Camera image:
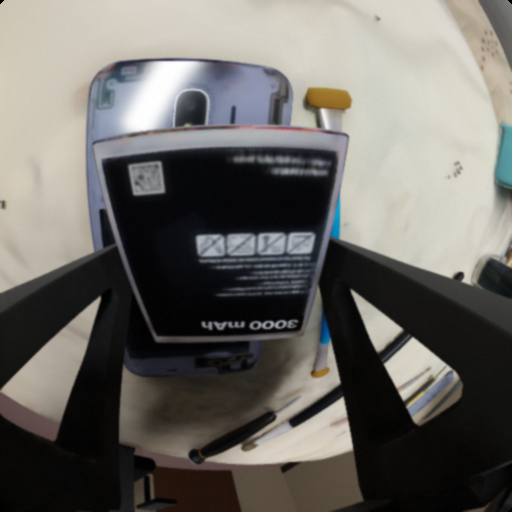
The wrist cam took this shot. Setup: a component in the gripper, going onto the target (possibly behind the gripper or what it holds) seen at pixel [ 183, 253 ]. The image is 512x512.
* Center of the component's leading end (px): (223, 257)
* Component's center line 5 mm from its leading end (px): (223, 267)
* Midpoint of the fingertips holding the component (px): (223, 256)
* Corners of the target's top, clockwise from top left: (91, 63), (296, 71), (259, 370), (127, 376)
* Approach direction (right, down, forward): [-0.24, -0.41, 0.88]
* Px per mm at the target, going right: 2.4
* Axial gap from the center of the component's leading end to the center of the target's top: 23.8 mm
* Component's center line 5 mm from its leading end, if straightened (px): (225, 264)
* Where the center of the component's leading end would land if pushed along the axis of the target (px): (216, 232)
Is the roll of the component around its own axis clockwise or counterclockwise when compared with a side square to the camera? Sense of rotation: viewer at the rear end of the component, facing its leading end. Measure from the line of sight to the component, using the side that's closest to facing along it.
Counterclockwise
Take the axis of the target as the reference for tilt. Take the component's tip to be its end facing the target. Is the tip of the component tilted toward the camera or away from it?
toward
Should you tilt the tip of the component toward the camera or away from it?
away
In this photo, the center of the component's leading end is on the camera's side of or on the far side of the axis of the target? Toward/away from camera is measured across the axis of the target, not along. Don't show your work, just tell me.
Camera's side
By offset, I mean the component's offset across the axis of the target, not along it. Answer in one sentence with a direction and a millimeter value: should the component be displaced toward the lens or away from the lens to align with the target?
It should be displaced 7.9 mm away from the lens.
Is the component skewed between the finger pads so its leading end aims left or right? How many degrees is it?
0°
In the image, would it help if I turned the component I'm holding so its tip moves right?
No
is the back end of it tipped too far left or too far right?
left
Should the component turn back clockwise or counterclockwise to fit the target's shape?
clockwise
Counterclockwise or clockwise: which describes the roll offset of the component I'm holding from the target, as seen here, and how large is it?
Counterclockwise, 6°.
